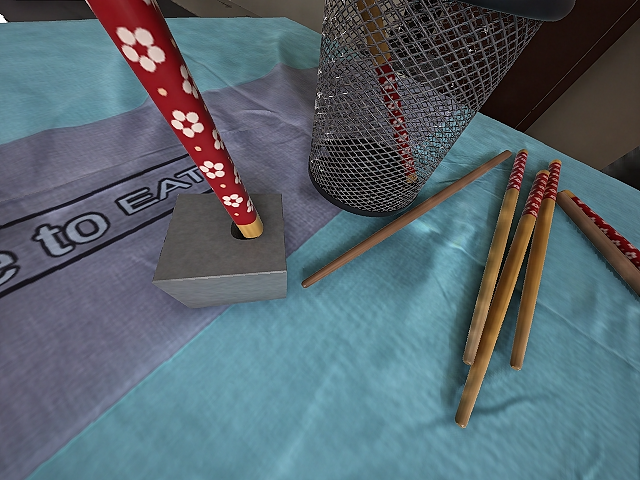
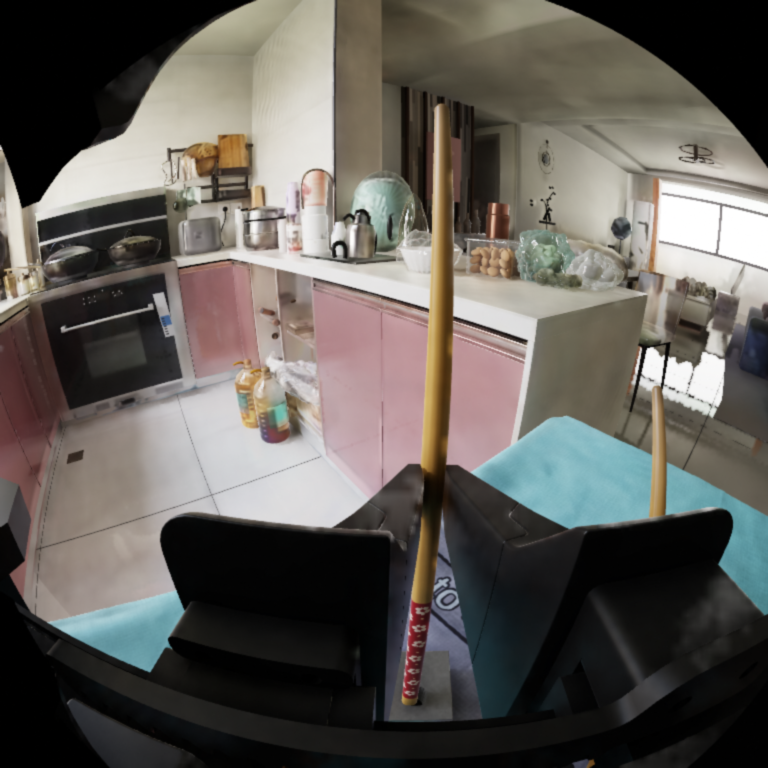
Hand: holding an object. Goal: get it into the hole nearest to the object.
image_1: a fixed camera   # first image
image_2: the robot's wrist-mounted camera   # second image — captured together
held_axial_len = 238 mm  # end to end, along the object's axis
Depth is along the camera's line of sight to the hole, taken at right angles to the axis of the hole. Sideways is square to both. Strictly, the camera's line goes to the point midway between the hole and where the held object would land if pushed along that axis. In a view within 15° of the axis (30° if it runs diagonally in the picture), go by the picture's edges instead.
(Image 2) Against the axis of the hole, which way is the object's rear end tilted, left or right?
Left
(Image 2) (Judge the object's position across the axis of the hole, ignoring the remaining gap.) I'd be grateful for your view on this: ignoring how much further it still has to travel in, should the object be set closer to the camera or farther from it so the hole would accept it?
farther
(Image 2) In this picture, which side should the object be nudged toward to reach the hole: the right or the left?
It should be nudged toward the right.
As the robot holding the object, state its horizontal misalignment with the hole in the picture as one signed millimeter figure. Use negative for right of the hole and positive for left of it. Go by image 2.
+2.3 mm
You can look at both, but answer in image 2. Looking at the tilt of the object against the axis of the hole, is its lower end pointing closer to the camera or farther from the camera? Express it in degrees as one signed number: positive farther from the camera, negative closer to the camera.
-11
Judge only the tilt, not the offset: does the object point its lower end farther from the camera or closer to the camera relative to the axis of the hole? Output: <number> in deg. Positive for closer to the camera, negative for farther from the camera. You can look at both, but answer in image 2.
11
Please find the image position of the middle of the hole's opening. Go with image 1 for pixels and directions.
x=246, y=227
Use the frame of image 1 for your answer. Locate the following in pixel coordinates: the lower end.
x=254, y=231
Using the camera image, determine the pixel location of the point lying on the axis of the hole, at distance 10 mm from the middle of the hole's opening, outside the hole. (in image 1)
x=242, y=210
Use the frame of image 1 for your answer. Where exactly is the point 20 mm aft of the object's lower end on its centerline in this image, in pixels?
x=232, y=193
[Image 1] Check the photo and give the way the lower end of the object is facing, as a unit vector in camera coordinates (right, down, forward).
[0.04, 0.52, 0.85]
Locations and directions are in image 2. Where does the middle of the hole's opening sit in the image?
x=415, y=695
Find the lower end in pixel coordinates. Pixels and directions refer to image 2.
x=409, y=700
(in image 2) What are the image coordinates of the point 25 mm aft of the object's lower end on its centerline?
x=412, y=677
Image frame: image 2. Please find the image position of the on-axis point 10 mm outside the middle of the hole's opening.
x=416, y=690
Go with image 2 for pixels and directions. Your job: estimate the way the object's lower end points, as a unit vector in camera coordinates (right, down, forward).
[-0.01, 0.97, 0.25]
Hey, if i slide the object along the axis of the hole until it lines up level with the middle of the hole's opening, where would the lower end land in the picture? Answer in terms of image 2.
x=409, y=700
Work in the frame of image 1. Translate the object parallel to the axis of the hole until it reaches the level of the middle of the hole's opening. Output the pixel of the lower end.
x=254, y=233
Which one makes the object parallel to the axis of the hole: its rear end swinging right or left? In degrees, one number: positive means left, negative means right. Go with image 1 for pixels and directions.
-11
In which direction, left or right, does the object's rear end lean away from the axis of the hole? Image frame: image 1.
Left
